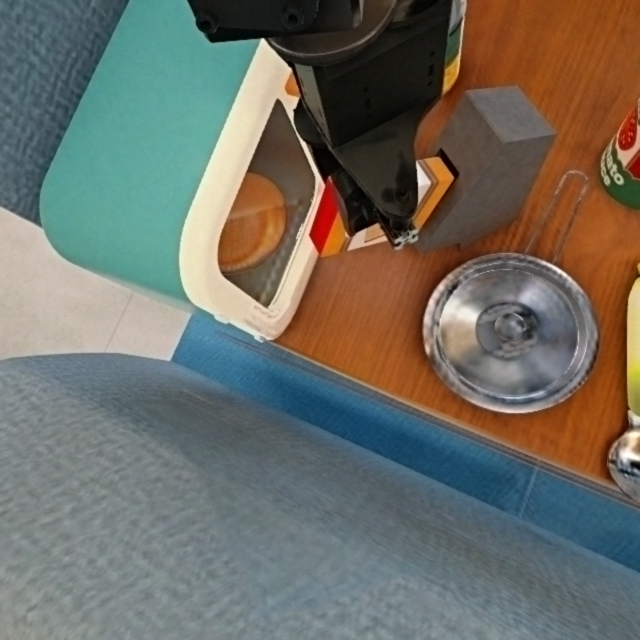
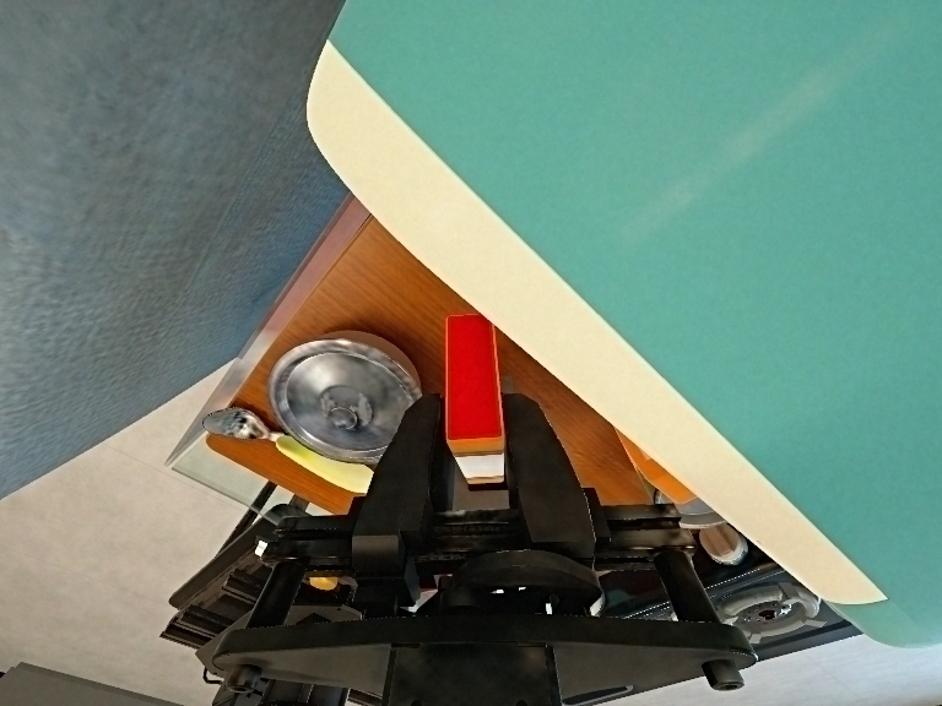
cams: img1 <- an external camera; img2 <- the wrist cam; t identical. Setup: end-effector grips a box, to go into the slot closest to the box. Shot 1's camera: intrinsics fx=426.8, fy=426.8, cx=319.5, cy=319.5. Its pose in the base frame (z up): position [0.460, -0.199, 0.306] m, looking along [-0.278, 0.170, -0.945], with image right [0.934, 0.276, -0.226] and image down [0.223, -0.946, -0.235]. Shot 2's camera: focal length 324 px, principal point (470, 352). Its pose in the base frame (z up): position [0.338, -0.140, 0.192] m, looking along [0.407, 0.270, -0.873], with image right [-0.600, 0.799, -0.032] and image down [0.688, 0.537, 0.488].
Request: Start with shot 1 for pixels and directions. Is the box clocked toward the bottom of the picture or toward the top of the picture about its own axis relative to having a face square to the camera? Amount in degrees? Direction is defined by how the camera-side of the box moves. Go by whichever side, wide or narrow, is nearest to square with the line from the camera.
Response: up, 35 degrees

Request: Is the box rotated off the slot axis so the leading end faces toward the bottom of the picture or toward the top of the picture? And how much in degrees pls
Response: 0 degrees

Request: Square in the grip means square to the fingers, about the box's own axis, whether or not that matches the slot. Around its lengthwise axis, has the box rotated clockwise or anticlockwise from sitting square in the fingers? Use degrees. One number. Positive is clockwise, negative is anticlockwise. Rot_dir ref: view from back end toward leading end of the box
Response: -1

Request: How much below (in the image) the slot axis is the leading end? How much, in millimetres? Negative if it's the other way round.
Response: 2.5

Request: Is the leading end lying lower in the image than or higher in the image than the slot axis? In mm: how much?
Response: lower, 2.5 mm

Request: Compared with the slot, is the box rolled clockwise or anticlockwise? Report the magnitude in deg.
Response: anticlockwise, 1 degree

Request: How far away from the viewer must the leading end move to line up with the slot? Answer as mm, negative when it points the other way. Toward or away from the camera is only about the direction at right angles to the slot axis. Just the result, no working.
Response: -0.1
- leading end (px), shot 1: (428, 196)
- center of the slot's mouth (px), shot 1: (428, 192)
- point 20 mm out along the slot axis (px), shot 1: (402, 198)
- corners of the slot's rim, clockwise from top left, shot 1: (440, 146), (460, 174), (418, 232), (403, 207)
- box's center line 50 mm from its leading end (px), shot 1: (359, 212)
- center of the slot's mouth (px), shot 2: (487, 437)
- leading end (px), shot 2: (483, 435)
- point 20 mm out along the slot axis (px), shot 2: (485, 425)
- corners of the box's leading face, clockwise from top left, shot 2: (465, 394), (496, 392), (504, 482), (467, 484)
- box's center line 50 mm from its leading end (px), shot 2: (476, 396)
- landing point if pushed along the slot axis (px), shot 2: (483, 435)
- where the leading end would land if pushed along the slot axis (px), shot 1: (429, 196)
